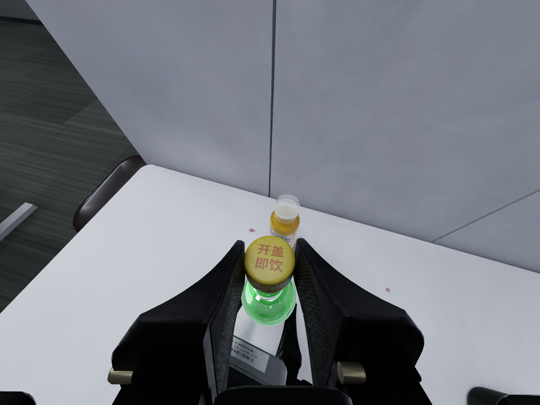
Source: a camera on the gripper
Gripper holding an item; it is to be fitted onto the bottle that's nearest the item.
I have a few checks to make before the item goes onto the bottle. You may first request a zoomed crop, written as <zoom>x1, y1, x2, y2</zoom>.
<zoom>230, 230, 330, 330</zoom>
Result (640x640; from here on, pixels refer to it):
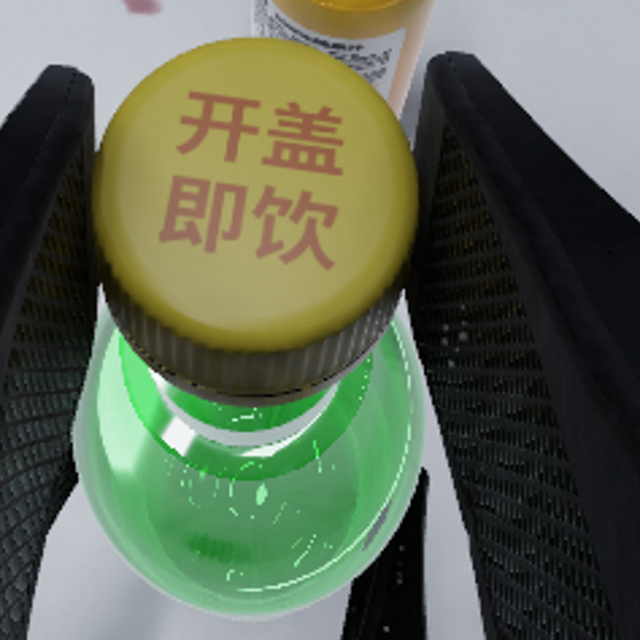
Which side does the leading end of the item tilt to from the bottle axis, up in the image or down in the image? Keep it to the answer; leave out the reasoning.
down
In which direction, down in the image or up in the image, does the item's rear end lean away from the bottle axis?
up
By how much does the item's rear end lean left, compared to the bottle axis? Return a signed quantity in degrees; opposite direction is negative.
-1
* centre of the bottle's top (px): [245, 312]
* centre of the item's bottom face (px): [252, 244]
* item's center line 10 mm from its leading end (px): [254, 204]
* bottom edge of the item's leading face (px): [252, 409]
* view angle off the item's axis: 21°
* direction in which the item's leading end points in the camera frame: [-0.02, 0.64, 0.77]
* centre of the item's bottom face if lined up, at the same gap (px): [245, 248]
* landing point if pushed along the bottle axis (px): [250, 308]
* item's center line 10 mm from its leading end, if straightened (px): [253, 216]
